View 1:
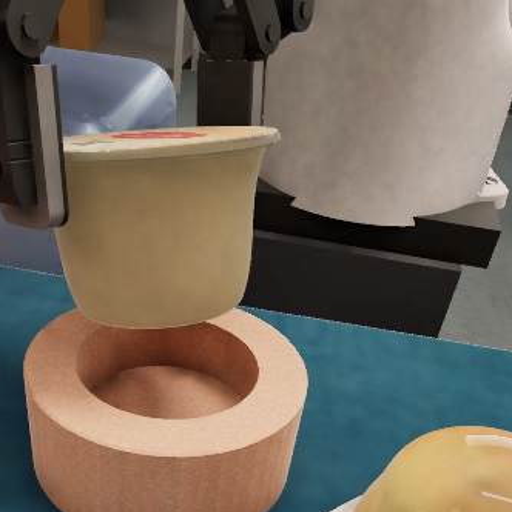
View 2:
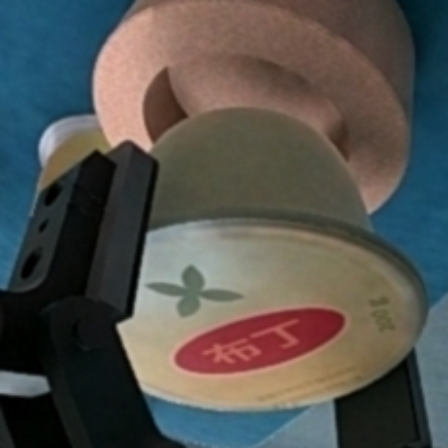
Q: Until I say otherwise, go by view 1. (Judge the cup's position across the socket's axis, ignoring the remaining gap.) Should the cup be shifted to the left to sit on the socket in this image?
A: No

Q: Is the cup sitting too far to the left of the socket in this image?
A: Yes

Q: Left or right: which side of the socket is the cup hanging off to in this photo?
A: left

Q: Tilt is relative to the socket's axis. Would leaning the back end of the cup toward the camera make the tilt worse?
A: No

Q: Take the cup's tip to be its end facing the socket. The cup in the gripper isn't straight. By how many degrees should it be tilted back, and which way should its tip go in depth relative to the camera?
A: 14°, tip away from the camera

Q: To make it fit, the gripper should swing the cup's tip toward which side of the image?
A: Left

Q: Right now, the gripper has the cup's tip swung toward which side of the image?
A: Right

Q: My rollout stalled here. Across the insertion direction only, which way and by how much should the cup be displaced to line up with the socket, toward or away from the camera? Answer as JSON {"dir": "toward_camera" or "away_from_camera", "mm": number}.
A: {"dir": "toward_camera", "mm": 5}

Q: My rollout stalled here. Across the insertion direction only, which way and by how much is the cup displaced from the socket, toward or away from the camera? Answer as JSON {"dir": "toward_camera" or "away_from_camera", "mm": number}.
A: {"dir": "away_from_camera", "mm": 5}

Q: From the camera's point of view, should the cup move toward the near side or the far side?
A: Toward the near side.
